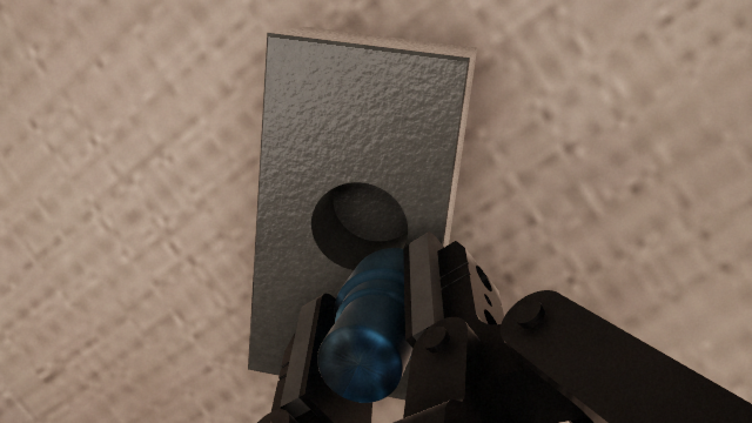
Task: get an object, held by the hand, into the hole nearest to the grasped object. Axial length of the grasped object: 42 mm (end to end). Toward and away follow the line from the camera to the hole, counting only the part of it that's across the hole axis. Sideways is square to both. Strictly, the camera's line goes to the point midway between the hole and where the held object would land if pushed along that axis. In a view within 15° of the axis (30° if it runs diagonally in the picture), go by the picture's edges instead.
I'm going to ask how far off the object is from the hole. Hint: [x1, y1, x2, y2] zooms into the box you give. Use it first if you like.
[230, 103, 550, 423]
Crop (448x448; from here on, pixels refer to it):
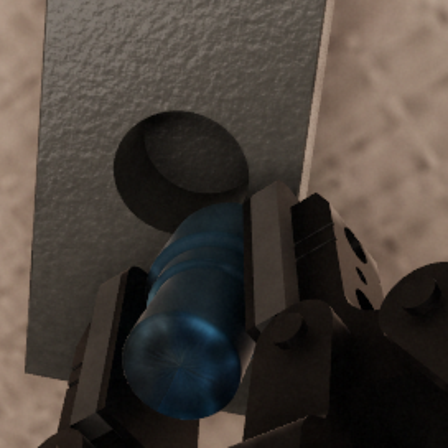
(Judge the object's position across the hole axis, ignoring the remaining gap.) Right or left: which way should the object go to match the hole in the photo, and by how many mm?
Left, 17 mm
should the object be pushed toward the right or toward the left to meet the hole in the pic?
toward the left
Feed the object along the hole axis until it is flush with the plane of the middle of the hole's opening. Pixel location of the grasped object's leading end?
(244, 240)
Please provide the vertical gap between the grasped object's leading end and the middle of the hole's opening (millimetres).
11
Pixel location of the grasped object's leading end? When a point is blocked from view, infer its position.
(235, 263)
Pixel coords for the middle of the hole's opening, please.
(180, 174)
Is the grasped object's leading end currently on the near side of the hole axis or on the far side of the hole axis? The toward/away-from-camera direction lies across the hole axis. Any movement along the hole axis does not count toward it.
Far side
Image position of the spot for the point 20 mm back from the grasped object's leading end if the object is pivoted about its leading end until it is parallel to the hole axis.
(216, 310)
